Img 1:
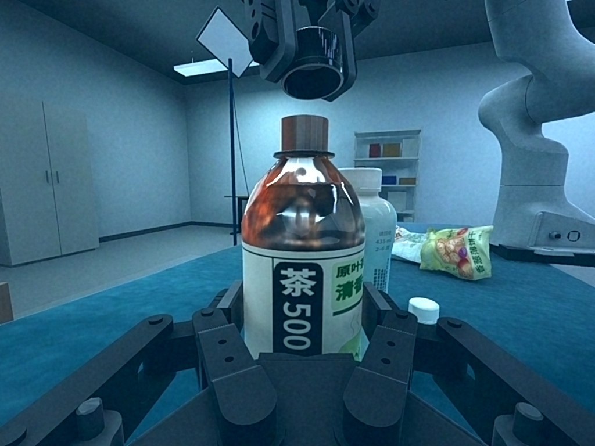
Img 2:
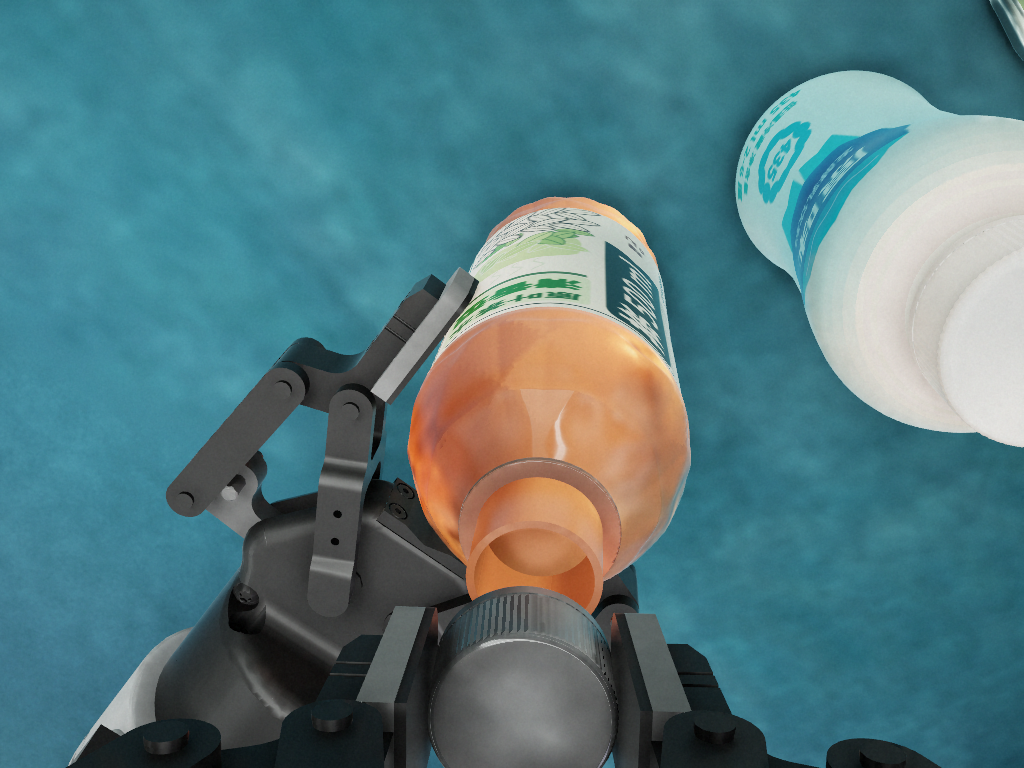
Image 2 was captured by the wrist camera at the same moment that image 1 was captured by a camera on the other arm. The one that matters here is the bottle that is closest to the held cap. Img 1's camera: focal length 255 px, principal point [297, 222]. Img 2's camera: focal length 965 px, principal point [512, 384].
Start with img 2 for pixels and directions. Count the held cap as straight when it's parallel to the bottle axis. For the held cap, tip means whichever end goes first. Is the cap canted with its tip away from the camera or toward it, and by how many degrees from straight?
Tip away from the camera, 11°
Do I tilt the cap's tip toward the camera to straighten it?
Yes.
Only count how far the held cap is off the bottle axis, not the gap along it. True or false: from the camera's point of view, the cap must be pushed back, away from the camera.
False
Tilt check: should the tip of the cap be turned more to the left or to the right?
right
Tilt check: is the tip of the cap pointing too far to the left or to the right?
left
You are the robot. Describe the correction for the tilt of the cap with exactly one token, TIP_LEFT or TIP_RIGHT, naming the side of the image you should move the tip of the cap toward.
TIP_RIGHT
